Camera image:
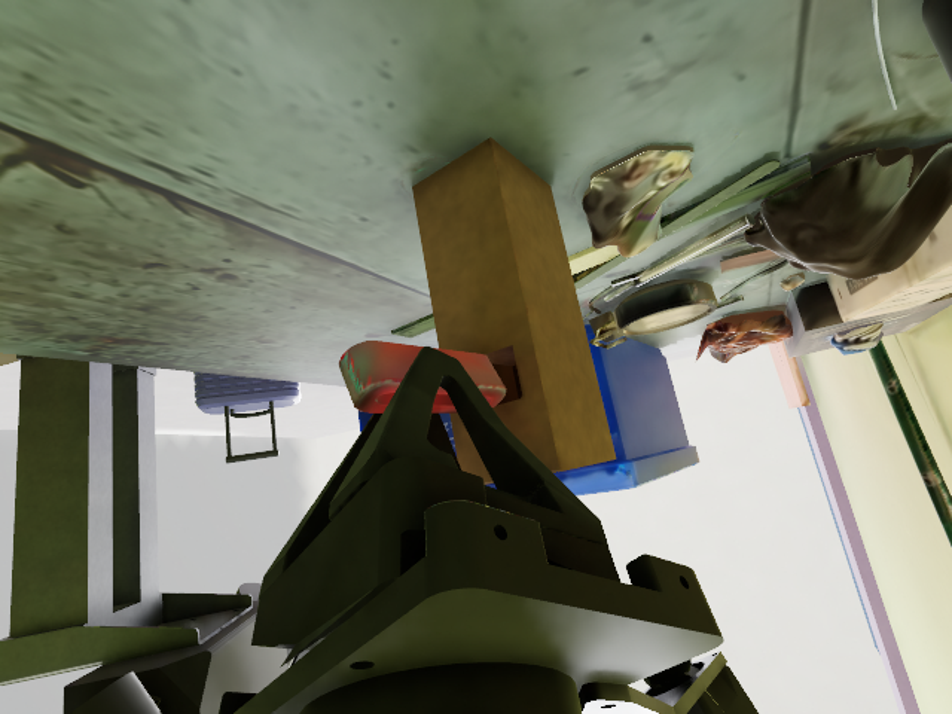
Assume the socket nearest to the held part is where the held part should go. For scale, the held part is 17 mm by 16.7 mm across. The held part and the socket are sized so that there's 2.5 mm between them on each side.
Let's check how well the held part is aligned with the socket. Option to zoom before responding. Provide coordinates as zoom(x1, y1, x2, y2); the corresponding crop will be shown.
zoom(350, 260, 560, 470)
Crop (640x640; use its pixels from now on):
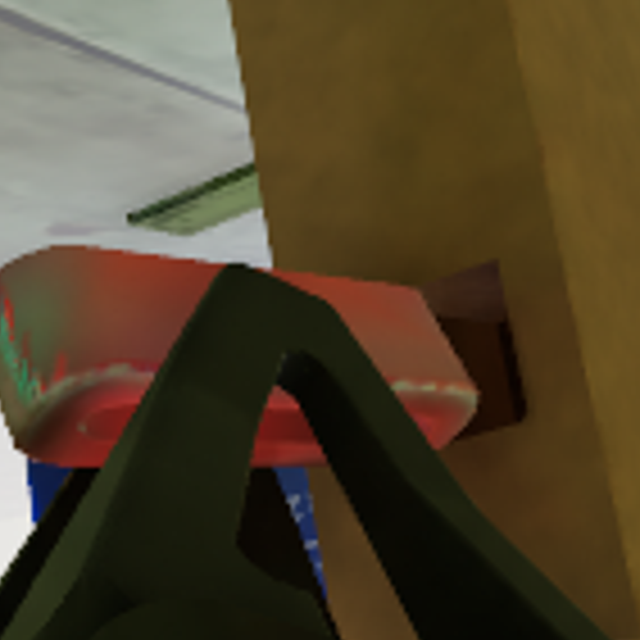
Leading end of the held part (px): (436, 381)
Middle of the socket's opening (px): (443, 360)
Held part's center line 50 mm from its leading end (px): (126, 361)
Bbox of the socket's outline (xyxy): [364, 258, 529, 458]
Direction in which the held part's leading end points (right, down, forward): [0.70, 0.08, 0.71]
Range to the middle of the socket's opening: 20.1 cm
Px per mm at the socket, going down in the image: 7.5
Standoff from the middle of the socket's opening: 1 mm
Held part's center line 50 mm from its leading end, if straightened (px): (174, 360)
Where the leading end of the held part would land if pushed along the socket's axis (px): (442, 381)
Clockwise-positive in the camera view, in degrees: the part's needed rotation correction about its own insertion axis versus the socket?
24°
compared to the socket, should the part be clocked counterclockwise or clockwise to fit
clockwise
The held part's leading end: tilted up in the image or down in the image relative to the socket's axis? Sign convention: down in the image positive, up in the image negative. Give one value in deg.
-1
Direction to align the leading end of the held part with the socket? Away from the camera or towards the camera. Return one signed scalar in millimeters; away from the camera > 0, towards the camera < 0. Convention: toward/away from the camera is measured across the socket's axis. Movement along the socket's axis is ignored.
0
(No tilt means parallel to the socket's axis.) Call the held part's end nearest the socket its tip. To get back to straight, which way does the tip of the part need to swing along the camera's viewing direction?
Away from the camera
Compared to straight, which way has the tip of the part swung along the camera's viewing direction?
Toward the camera
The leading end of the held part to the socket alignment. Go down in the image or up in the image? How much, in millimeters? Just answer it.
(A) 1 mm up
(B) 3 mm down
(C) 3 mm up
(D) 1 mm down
C
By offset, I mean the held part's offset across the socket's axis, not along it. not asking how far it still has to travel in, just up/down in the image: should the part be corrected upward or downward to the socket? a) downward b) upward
b
